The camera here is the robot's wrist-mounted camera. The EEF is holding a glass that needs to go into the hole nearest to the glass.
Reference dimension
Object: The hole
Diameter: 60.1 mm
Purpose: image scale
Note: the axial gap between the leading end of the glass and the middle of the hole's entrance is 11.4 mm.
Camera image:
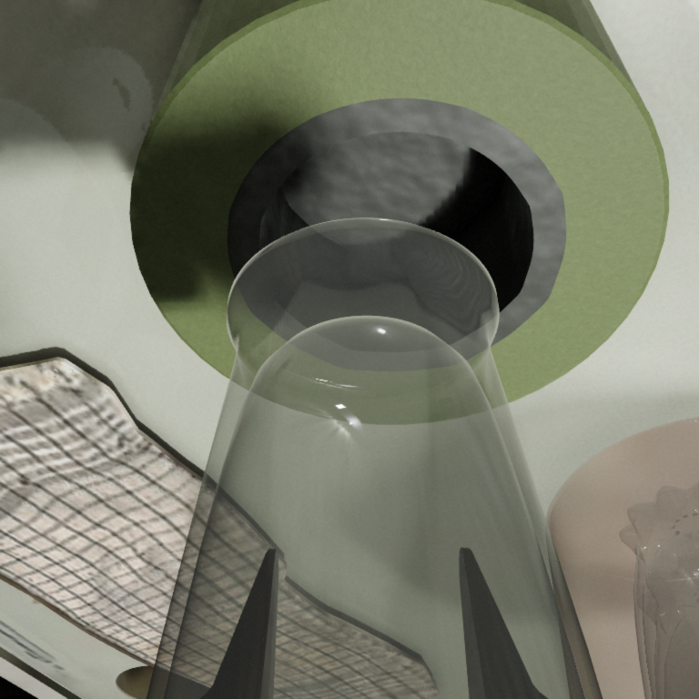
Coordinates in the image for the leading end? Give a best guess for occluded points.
[362, 309]
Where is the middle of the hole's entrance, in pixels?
[395, 256]
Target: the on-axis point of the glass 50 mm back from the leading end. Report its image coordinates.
[367, 526]
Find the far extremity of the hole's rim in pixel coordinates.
[395, 354]
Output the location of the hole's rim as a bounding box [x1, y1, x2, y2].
[259, 132, 533, 352]
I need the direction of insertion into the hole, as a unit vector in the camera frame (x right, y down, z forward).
[0.02, -0.70, 0.71]
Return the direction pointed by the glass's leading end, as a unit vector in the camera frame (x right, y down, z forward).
[-0.01, -0.79, 0.61]
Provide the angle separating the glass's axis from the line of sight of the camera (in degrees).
49°
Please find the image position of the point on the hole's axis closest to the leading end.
[397, 290]
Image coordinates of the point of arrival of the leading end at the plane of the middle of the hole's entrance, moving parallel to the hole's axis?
[362, 276]
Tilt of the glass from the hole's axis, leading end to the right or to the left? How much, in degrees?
Left, 1°
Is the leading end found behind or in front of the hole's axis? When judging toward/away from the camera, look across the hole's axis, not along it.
Behind
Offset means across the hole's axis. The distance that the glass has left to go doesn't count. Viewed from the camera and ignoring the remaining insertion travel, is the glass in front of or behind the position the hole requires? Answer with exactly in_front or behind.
behind
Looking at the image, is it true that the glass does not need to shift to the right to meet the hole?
No
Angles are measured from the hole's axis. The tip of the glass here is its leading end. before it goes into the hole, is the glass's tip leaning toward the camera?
yes
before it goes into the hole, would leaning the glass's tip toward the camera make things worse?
yes
